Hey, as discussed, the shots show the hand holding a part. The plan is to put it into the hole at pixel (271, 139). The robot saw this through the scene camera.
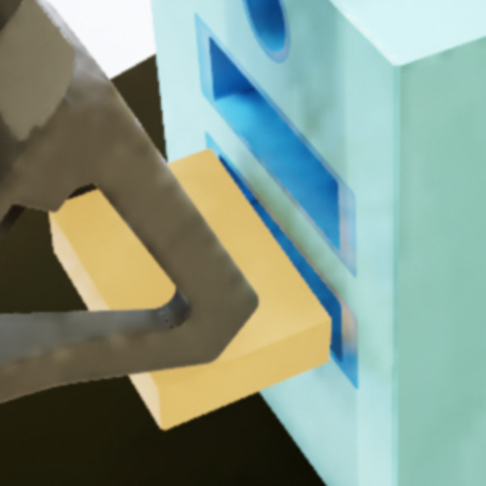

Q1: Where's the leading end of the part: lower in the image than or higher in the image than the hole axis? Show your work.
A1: Leading end at (269, 251), hole at (271, 139)
Gap along the axis ≈ 3.9 mm
Pushed straight in, it lands at (287, 244)
Its miss has a component of 104.5 px down in the image
Scale that way ≈ 5.48 px/mm
Offset = 104.5 / 5.48 = 19.1 mm
So: lower
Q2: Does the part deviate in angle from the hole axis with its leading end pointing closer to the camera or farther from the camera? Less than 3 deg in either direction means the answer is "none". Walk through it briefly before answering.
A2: If it were straight, the part would be seen about 72° from end-on
It's seen about 72° from end-on
Its back end leans 72 - 72 = 0°
So: none
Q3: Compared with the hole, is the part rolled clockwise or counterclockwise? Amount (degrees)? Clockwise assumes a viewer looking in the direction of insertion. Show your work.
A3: Across its leading end, its midline runs from (211, 168) to (332, 341)
Matched to the hole, that would run from (212, 181) to (332, 328)
So it's rolled about 8° clockwise
So: clockwise, 8 deg
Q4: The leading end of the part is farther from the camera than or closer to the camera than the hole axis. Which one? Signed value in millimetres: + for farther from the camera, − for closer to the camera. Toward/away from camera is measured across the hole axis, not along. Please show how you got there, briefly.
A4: Leading end at (269, 251), hole at (271, 139)
Gap along the axis ≈ 3.9 mm
Pushed straight in, it lands at (287, 244)
Its miss has a component of 20.4 px farther from the camera
Scale that way ≈ 1.8 px/mm
Offset = 20.4 / 1.8 = 11.3 mm
So: 11.3
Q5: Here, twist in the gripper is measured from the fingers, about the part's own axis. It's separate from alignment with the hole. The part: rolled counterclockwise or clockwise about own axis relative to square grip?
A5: clockwise
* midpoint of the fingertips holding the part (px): (174, 247)
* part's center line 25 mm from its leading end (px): (147, 299)
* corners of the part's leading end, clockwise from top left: (210, 145), (333, 318), (330, 363), (211, 191)
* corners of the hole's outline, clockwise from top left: (208, 34), (338, 183), (340, 252), (213, 101)
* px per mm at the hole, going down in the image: 5.6
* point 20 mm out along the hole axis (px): (170, 174)
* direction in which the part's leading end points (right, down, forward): [0.89, -0.36, 0.28]
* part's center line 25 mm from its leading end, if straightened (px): (147, 297)
